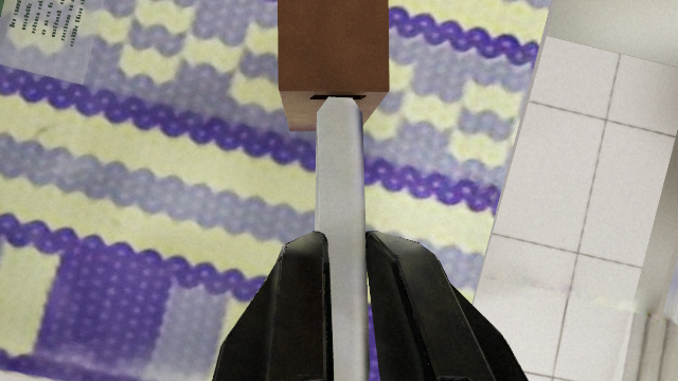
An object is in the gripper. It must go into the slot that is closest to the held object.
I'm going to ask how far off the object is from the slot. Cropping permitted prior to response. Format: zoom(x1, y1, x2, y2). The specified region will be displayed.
zoom(260, 50, 480, 270)
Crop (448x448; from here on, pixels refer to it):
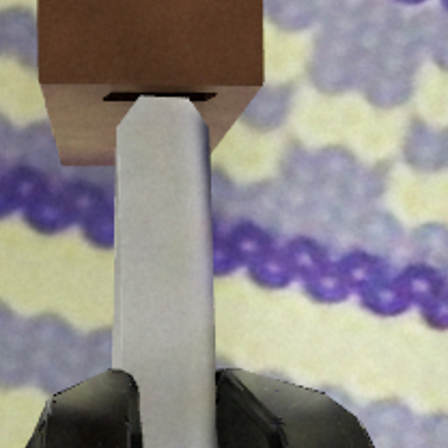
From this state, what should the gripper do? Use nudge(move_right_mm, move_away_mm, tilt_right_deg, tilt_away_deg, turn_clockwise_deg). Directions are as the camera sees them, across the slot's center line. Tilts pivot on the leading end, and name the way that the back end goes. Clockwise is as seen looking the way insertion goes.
nudge(-0.4, 0.3, 0, 0, -5)
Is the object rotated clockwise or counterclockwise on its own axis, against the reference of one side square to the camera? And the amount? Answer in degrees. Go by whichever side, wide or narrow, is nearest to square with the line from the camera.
clockwise, 10 degrees
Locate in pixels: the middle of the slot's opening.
(159, 96)
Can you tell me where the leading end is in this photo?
(162, 98)
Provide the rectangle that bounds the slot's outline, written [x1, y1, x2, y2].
[102, 91, 217, 101]
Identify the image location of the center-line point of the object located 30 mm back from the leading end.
(163, 351)
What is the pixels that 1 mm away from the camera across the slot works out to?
2.0
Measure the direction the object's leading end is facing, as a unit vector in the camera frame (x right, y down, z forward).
[-0.01, -1.00, 0.02]
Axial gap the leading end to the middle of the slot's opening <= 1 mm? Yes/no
yes
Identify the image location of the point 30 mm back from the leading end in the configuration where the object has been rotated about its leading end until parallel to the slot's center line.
(165, 351)
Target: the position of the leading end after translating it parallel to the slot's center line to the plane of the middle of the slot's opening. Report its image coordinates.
(162, 96)
